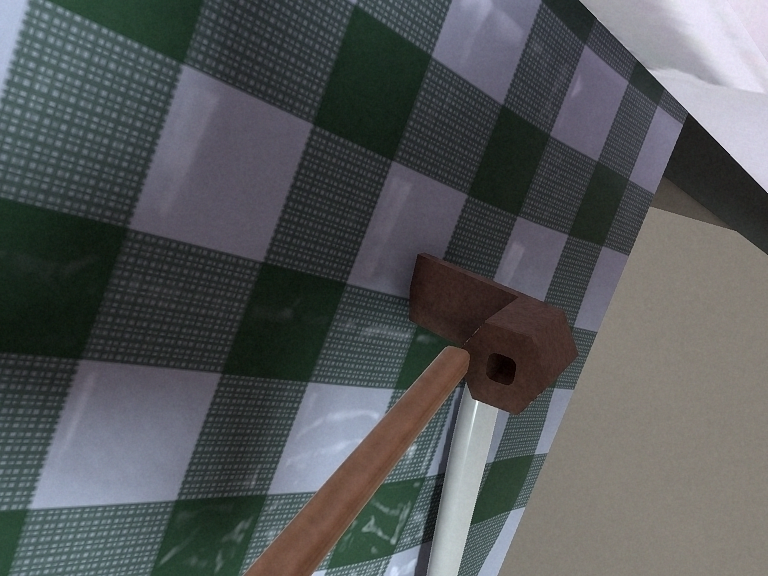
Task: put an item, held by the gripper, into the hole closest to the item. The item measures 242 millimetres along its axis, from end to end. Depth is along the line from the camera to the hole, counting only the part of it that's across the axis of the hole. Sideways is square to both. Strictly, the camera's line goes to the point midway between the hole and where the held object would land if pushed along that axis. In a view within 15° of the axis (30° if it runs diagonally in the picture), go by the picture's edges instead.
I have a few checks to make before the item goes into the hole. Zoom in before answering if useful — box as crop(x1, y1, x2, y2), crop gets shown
crop(370, 260, 550, 440)
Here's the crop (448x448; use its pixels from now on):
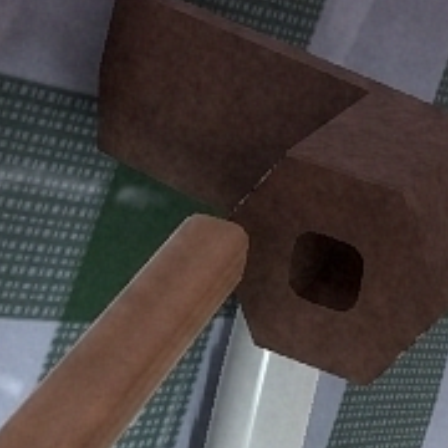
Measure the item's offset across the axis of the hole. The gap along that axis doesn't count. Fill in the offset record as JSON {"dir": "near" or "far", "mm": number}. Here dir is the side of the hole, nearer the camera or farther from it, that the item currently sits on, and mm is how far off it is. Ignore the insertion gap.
{"dir": "far", "mm": 3.5}
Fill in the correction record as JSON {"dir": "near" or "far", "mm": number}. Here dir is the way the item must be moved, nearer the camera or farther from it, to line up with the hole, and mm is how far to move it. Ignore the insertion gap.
{"dir": "near", "mm": 3.5}
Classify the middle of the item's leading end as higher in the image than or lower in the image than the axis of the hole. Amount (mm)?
Higher, 7.7 mm
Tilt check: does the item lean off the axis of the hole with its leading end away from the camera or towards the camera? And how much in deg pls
Away, 5°
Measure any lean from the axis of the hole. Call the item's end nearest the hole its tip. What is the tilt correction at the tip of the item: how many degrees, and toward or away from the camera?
5° toward the camera
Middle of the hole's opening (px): (325, 271)
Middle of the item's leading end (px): (217, 244)
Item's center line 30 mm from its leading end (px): (91, 397)
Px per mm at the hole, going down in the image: 11.5
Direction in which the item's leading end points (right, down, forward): [0.39, -0.30, 0.87]
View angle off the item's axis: 29°
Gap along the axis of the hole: 5.6 mm
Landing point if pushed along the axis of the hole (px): (244, 224)
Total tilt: 8°
